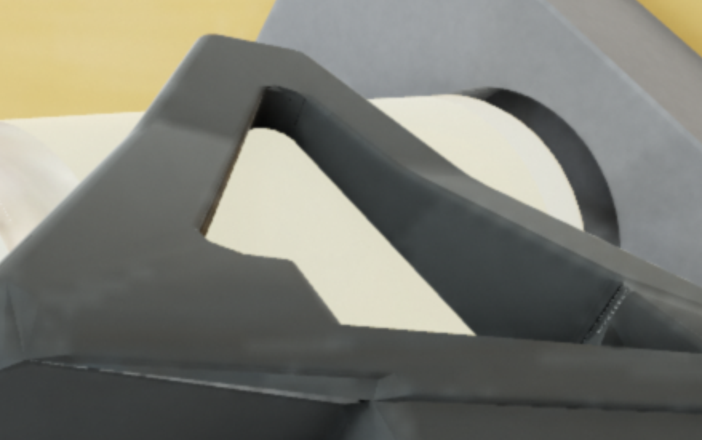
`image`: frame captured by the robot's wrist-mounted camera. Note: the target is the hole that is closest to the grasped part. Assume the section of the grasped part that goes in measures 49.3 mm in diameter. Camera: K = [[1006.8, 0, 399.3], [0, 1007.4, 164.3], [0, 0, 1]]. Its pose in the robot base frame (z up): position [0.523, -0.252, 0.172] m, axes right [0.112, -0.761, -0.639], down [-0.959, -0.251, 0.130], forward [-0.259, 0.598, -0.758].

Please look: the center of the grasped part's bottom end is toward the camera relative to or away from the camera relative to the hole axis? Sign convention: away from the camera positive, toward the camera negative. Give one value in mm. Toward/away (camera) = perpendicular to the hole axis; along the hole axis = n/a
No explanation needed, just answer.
-2.8
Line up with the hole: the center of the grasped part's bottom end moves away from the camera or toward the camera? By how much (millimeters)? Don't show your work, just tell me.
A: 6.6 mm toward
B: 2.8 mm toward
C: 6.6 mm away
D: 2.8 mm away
D
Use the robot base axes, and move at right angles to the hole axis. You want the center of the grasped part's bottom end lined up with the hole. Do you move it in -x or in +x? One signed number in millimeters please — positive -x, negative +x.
1.4
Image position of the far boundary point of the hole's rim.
[387, 264]
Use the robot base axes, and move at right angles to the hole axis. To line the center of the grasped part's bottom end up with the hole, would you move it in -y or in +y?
+y
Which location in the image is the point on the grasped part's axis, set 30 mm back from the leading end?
[336, 278]
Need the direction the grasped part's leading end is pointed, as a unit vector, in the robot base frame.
[0.02, -0.05, -1.00]
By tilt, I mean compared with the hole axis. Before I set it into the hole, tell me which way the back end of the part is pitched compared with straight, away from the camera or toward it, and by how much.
Away from the camera by 2.7°
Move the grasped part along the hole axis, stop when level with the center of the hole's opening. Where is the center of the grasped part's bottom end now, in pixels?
[501, 228]
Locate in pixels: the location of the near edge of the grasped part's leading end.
[581, 202]
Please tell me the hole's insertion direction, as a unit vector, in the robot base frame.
[0.00, 0.00, -1.00]
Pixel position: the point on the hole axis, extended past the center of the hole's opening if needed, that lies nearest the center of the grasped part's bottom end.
[454, 242]
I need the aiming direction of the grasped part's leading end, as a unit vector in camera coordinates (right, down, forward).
[0.67, -0.13, 0.73]
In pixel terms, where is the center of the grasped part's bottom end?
[467, 238]
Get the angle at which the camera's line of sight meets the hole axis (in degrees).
36.7 degrees
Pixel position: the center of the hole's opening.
[488, 231]
